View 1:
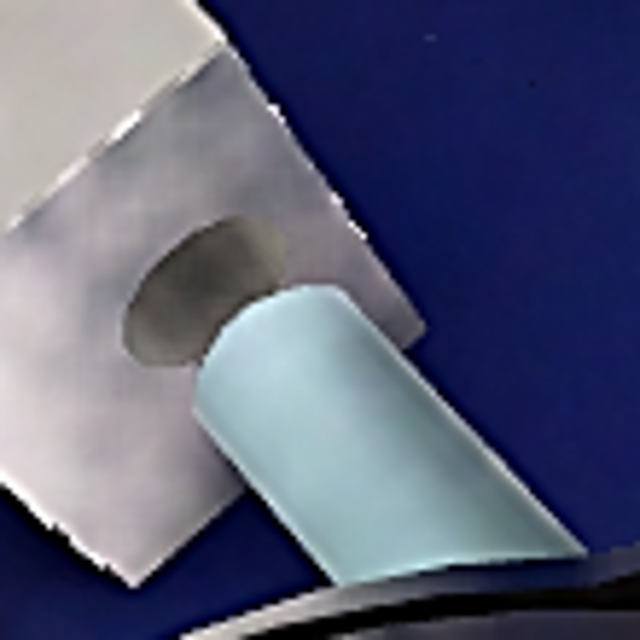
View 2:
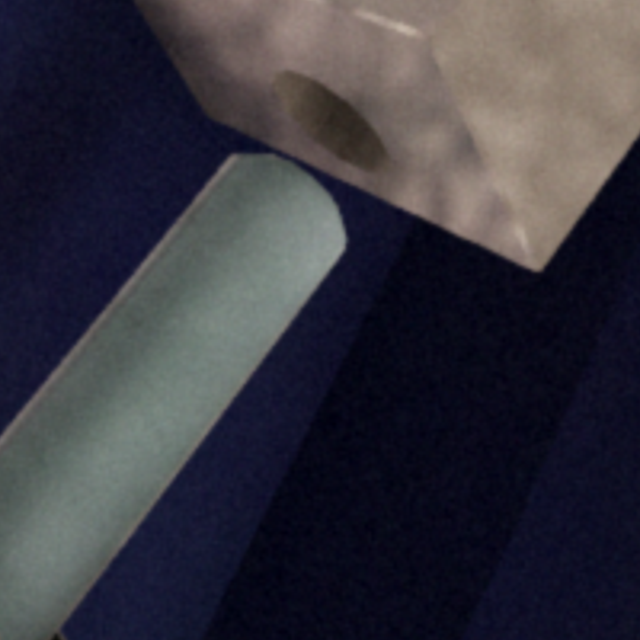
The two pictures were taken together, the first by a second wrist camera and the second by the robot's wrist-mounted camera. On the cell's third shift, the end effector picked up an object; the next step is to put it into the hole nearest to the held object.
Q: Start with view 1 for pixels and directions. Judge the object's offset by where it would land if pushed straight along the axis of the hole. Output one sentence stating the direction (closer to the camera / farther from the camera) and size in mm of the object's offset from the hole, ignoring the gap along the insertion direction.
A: The object is 2 mm closer to the camera.

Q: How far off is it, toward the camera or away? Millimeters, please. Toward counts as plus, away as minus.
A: +2 mm

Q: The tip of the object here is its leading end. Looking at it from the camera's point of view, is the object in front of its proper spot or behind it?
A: front

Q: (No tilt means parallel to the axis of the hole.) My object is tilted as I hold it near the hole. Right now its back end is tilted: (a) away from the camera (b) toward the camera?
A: b
